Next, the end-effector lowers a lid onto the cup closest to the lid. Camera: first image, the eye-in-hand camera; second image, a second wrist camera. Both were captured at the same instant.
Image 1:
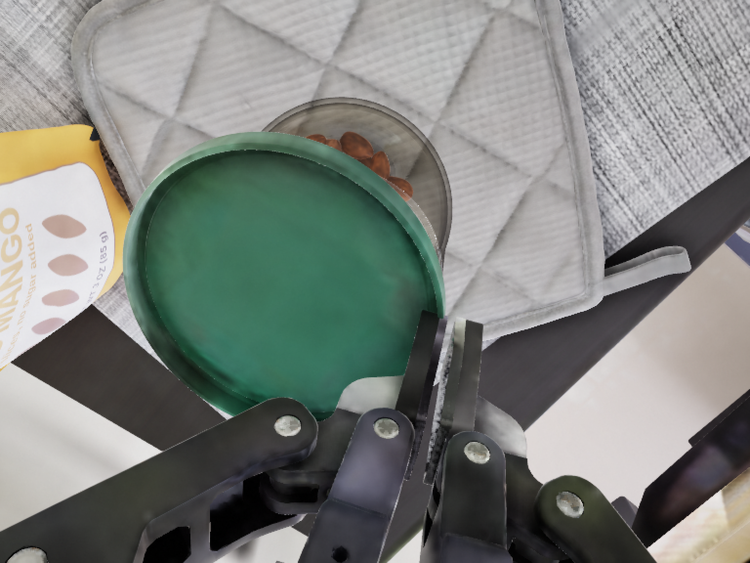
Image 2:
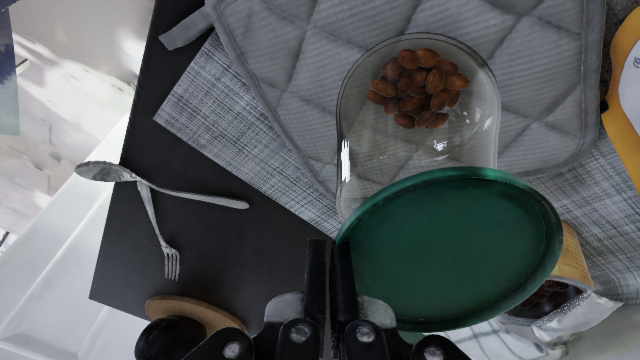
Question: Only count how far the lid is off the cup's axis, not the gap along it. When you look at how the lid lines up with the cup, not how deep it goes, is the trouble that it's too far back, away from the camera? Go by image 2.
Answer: Yes
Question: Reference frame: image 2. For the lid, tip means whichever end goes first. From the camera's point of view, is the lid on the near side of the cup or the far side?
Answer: The far side.
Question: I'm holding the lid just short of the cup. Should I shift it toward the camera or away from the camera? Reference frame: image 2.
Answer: I should shift it toward the camera.
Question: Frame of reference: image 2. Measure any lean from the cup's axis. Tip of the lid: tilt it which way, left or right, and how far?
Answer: 13° to the right
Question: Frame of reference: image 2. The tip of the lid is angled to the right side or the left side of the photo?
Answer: It is angled to the left side.
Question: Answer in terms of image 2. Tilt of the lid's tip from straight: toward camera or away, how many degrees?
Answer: Away, 8°
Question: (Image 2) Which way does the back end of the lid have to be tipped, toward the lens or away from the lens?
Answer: Away from the lens
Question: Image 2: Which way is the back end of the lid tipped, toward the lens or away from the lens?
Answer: Toward the lens
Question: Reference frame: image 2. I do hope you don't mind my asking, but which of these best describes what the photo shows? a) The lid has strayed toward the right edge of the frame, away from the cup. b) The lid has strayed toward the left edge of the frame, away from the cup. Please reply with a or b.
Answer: a
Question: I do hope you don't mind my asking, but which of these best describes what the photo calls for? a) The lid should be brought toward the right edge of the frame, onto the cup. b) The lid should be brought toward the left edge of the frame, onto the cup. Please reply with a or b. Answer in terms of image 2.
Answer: b
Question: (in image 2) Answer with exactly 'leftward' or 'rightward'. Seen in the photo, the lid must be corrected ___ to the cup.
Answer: leftward
